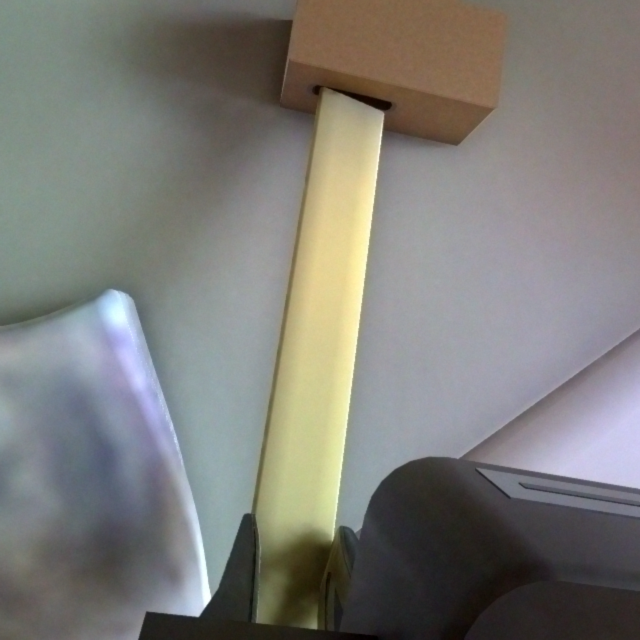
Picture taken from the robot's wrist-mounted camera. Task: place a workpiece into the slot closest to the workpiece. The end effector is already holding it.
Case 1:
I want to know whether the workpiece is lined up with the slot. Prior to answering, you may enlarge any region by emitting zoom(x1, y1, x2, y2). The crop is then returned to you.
zoom(230, 10, 540, 320)
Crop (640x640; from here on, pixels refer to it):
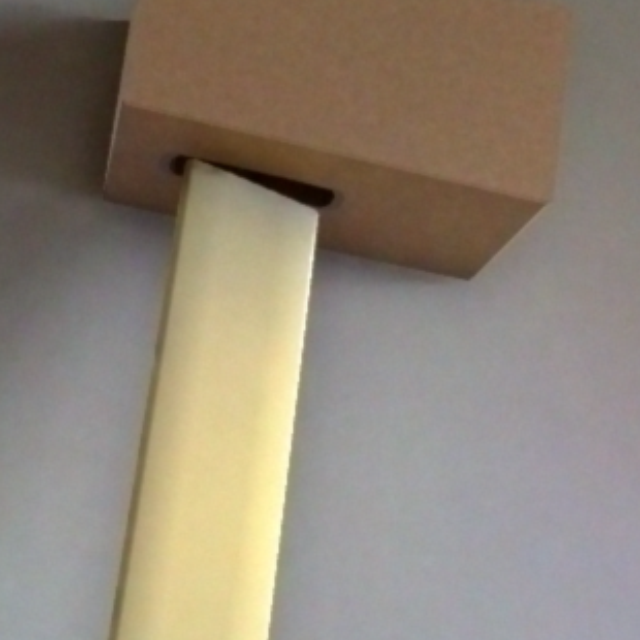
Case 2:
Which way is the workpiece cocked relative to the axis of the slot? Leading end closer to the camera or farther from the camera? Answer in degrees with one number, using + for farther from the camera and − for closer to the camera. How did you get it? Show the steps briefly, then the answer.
If it were straight, the workpiece would be seen about 61° from end-on
It's seen about 51° from end-on
Its rear end leans 61 - 51 = 10° closer to the camera, so its leading end points farther from the camera
Answer: +10
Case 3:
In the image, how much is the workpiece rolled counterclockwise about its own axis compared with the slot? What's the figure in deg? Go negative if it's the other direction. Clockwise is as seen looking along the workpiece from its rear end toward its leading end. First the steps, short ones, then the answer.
Across its leading end, its midline runs from (186, 161) to (316, 216)
Matched to the slot, that would run from (181, 171) to (322, 207)
So it's rolled about 12° clockwise
Answer: -12
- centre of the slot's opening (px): (252, 182)
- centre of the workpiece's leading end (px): (253, 189)
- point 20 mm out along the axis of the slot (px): (237, 287)
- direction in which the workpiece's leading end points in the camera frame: [0.13, -0.95, 0.28]
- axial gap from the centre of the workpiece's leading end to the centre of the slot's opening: 2.3 mm
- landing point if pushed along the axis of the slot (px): (254, 177)
